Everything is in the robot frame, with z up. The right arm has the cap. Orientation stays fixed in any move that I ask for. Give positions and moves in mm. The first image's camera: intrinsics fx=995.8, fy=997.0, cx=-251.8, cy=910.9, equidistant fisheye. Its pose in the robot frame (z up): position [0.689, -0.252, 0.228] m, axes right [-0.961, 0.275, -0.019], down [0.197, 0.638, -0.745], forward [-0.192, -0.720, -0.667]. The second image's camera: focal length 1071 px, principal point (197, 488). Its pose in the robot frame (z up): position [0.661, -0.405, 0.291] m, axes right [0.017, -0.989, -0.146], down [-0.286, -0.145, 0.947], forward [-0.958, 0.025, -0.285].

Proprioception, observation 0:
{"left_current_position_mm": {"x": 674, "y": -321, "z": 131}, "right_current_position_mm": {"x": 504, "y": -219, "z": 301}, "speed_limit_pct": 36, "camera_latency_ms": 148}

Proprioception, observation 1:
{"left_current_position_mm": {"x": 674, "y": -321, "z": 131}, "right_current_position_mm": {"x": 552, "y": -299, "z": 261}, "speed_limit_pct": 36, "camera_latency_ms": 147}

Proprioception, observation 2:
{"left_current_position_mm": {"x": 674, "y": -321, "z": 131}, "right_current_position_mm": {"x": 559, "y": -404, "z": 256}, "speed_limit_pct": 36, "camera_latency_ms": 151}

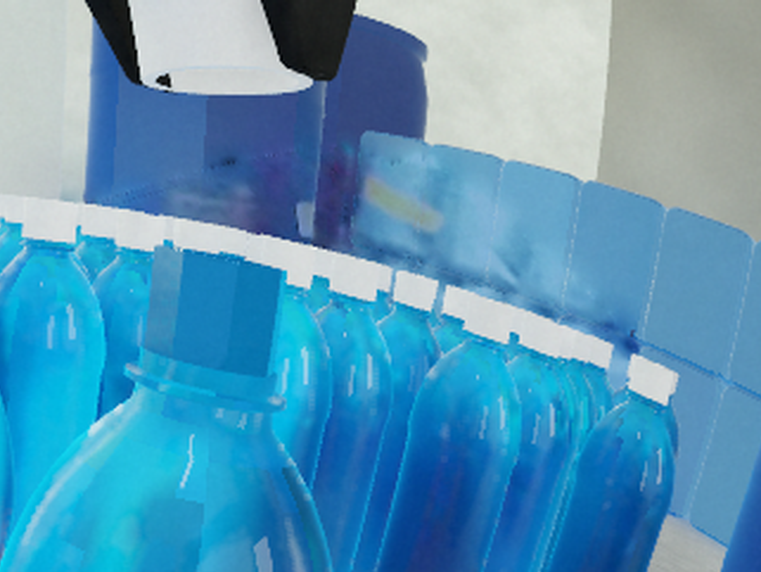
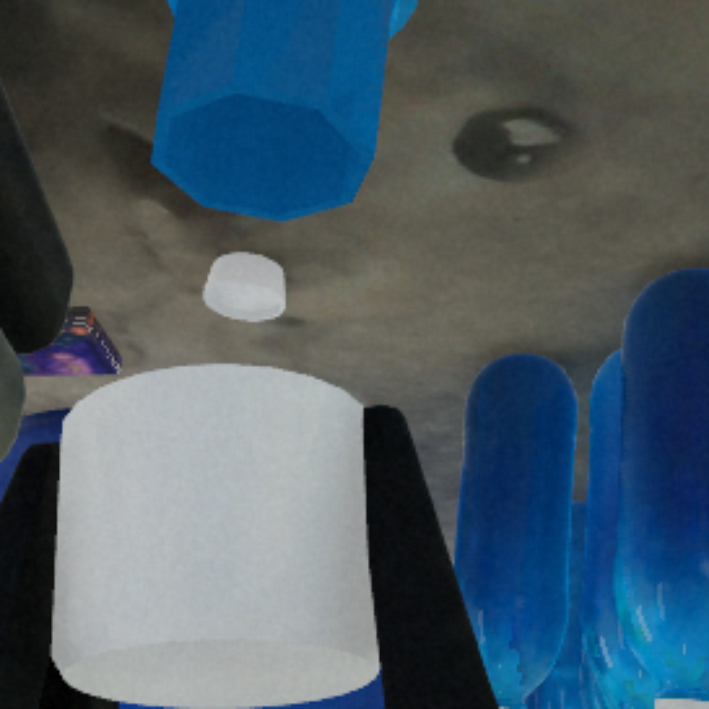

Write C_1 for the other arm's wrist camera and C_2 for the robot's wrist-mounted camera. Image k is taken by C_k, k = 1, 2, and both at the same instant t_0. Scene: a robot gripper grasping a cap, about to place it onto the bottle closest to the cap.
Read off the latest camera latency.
151 ms
